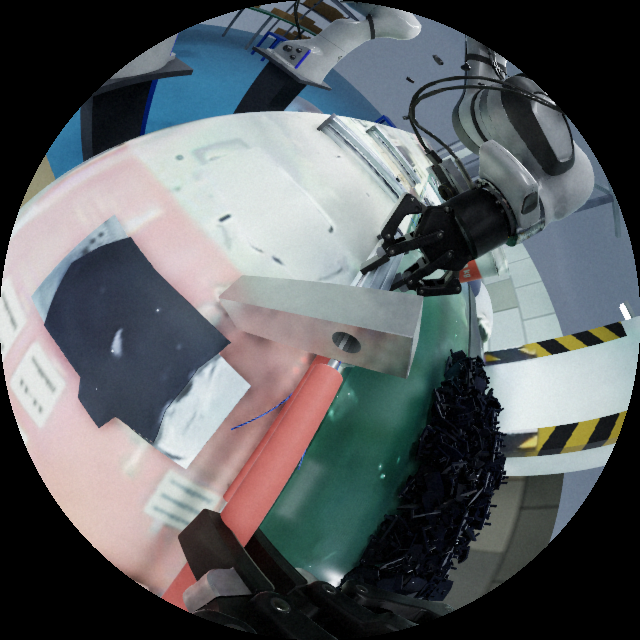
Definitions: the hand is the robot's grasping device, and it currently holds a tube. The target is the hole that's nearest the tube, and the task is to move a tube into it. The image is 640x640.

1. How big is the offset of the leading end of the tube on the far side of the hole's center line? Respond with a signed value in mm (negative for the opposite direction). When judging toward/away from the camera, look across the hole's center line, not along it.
3.2
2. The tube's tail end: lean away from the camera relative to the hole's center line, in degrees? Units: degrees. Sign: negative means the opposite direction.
0
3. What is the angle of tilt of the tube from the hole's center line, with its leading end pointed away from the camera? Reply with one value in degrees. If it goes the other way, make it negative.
0
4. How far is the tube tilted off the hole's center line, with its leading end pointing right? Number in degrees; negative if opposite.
-1
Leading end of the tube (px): (334, 361)
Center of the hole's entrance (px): (346, 342)
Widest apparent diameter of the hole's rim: 32 px
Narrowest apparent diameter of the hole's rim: 18 px
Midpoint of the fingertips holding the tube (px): (218, 529)
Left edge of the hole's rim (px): (332, 335)
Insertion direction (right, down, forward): [0.47, -0.67, 0.57]
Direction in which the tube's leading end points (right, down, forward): [0.45, -0.68, 0.58]
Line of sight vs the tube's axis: 62°
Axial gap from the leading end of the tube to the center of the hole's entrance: 10.0 mm
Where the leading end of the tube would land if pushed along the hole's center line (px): (343, 345)
